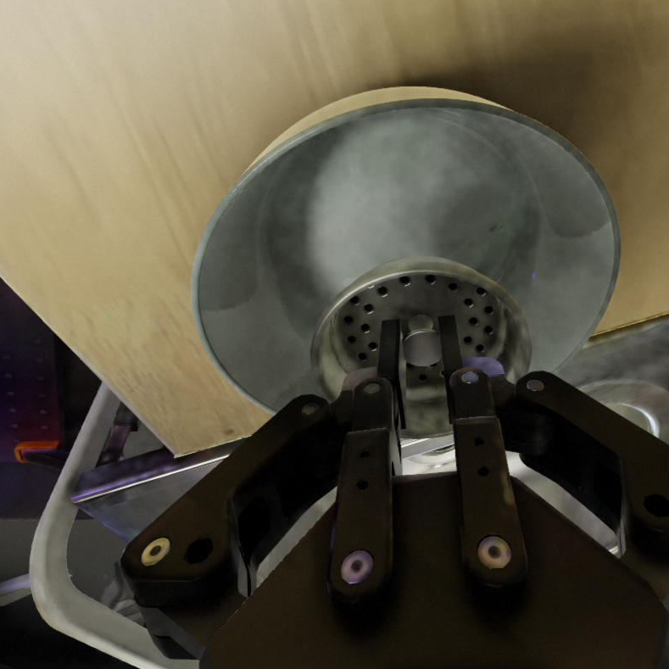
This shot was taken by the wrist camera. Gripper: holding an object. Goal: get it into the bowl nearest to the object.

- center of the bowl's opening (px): [421, 310]
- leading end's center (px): [419, 323]
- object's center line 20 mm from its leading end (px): [421, 356]
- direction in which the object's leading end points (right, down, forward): [-0.05, -0.46, 0.88]
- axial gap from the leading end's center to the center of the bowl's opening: 6.1 mm
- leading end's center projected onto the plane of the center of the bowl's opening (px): [416, 313]
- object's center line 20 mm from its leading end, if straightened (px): [428, 360]
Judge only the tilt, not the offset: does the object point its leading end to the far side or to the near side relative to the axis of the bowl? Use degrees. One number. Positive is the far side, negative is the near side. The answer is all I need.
8
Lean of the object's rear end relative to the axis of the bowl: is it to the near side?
yes
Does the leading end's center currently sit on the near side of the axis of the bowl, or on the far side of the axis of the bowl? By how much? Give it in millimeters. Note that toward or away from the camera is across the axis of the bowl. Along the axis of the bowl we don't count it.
far side, 0.9 mm
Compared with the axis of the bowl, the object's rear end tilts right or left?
left
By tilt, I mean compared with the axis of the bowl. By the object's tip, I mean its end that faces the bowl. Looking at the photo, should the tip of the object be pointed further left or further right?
It should be pointed further left.
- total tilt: 10 deg
